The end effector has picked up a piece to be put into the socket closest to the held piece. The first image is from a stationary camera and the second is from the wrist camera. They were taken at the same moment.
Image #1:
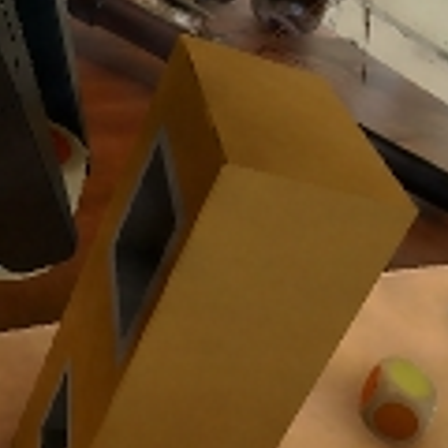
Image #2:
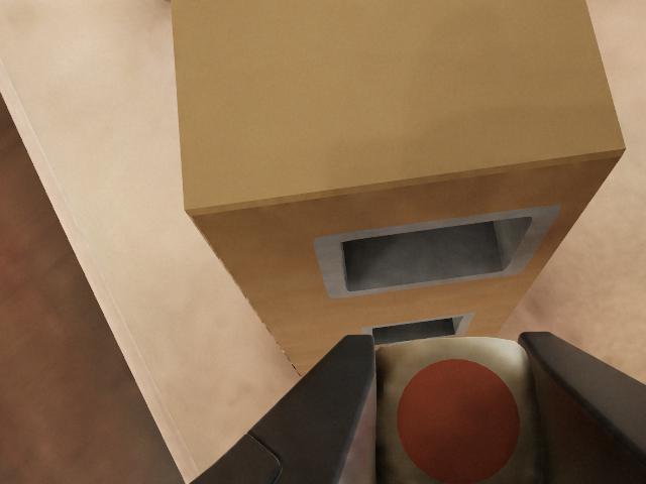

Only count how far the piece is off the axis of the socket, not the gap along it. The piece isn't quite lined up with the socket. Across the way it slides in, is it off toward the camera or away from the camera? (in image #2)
toward

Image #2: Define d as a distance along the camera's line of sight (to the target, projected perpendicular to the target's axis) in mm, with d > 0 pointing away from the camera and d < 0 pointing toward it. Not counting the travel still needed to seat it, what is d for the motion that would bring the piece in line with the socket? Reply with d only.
3

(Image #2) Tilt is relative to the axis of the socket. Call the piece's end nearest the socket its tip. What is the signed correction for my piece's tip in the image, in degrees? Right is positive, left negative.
-5°

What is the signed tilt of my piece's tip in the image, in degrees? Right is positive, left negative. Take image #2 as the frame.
5°

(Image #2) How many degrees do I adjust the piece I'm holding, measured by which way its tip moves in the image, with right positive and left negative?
-5°
